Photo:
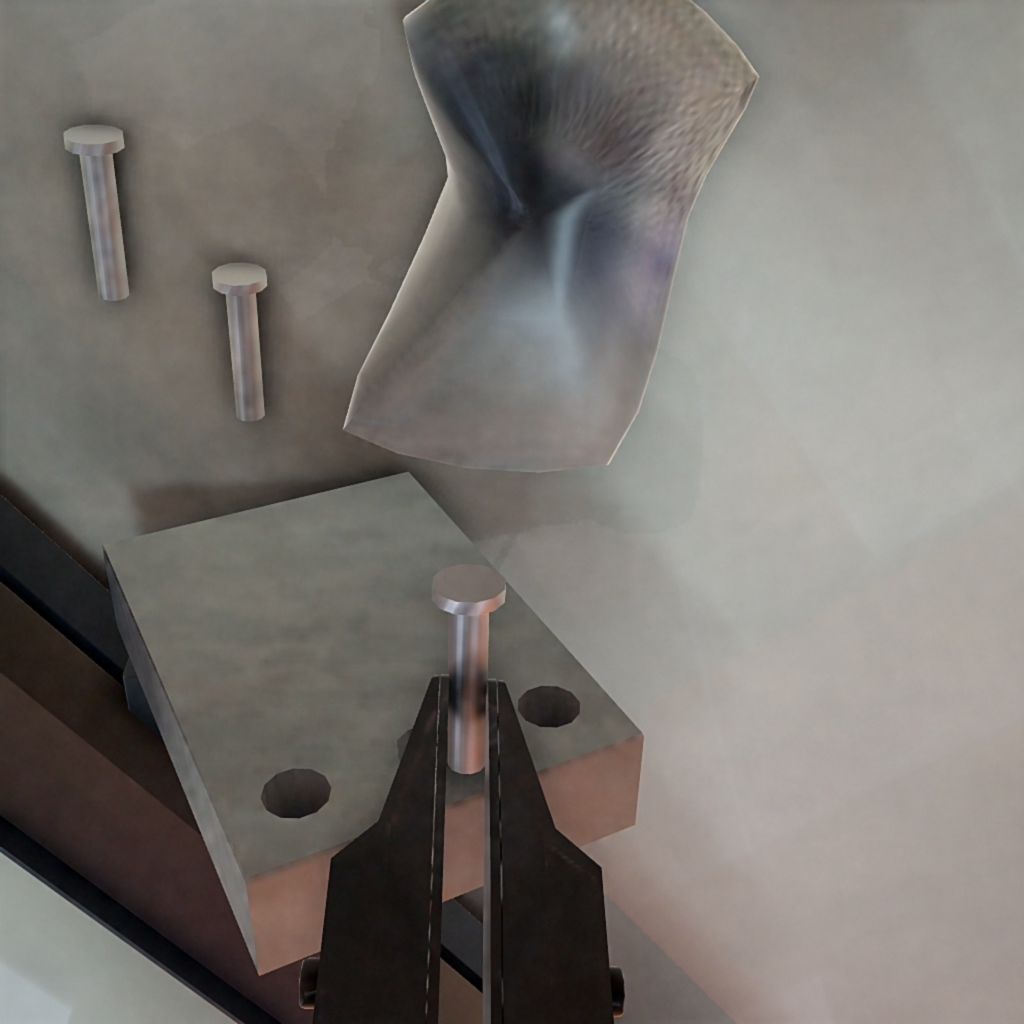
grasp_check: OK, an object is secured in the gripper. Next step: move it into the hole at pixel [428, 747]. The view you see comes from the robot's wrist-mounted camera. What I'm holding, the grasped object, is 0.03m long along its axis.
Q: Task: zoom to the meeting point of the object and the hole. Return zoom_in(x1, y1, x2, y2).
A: zoom_in(310, 580, 630, 900)
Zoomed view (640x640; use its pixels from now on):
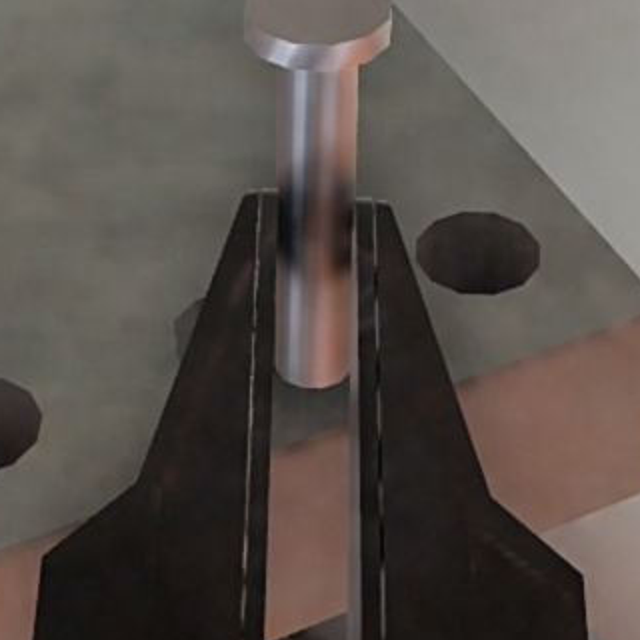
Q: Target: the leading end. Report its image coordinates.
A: x=313, y=363
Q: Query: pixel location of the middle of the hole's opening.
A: x=236, y=335
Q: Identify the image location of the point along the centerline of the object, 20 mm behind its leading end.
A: x=316, y=131
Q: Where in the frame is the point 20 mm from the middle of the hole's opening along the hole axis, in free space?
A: x=231, y=121
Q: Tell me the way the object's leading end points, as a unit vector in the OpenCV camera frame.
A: [-0.03, 0.88, 0.47]
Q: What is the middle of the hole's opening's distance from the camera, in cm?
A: 18.2 cm
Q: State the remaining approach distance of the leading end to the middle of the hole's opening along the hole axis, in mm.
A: 2.4 mm
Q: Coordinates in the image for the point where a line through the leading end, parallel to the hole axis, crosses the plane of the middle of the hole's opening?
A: x=313, y=388
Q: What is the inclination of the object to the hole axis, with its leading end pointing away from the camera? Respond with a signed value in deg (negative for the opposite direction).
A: -4
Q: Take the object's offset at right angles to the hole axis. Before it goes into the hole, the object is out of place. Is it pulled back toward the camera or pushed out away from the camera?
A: Pulled back
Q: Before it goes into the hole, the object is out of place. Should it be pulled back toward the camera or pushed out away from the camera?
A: Pushed out
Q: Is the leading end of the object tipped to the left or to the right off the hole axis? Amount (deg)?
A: 1° left
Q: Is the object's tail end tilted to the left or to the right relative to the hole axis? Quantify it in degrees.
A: 1° right
